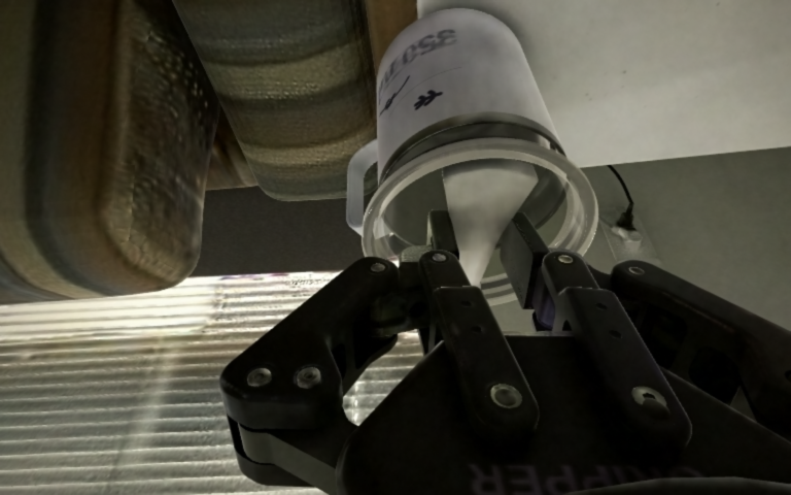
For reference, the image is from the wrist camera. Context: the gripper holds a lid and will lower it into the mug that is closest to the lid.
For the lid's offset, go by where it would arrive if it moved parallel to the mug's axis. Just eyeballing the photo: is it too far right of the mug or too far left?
It's too far left.
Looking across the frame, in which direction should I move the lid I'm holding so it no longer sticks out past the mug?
To the right.
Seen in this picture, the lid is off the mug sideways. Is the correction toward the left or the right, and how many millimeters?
Toward the right, 1.6 mm
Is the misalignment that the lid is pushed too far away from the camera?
No
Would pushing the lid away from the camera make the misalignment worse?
No
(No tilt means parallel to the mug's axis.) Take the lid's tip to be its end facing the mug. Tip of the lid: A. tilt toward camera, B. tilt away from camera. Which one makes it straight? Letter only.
A
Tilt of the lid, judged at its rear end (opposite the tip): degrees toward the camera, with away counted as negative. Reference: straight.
5.5°
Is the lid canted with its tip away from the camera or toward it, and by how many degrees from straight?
Tip away from the camera, 5.5°
